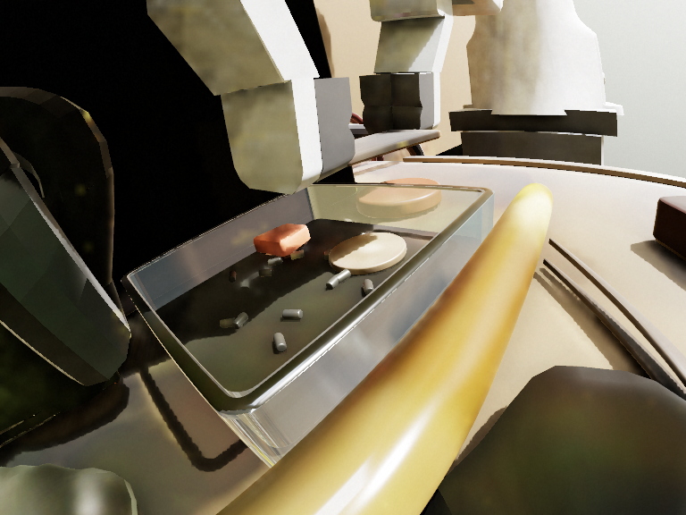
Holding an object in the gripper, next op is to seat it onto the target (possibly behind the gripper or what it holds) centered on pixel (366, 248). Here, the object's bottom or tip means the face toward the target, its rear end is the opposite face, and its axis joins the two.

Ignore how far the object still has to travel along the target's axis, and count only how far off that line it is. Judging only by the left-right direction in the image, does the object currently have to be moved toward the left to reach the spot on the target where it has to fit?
Yes

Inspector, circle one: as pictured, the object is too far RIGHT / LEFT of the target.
Right

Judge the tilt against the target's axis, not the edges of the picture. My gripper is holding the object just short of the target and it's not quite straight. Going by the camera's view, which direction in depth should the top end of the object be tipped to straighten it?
Away from the camera

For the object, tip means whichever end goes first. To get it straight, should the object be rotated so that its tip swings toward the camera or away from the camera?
Toward the camera

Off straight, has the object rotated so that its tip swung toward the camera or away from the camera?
Away from the camera

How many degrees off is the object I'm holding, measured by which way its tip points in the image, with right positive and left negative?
-2°

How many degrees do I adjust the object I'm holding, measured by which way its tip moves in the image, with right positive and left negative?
2°

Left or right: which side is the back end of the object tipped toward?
Right
